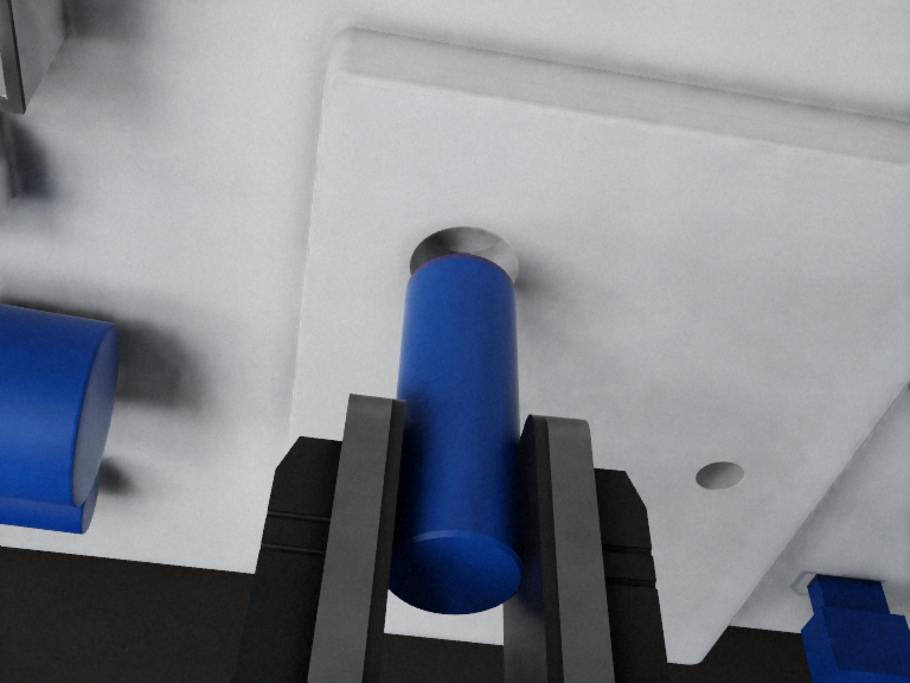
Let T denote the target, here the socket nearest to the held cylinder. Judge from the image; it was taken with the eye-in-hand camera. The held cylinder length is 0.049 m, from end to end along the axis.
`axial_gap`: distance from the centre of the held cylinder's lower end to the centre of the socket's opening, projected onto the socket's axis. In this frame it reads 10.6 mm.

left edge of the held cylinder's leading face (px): (405, 293)

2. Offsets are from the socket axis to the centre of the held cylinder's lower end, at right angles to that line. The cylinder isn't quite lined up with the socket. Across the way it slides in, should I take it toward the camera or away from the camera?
away

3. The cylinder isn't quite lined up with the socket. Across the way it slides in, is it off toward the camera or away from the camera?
toward
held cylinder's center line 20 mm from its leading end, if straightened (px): (458, 398)

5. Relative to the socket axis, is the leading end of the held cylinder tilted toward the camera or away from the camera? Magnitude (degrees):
away, 3 deg
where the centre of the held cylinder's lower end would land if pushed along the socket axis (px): (461, 247)
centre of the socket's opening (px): (464, 269)
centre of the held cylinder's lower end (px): (460, 295)
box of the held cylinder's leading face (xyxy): [405, 251, 515, 335]
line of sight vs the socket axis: 42 deg
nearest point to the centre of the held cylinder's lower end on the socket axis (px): (463, 316)
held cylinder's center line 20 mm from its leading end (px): (457, 392)
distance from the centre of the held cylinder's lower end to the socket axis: 0.0045 m
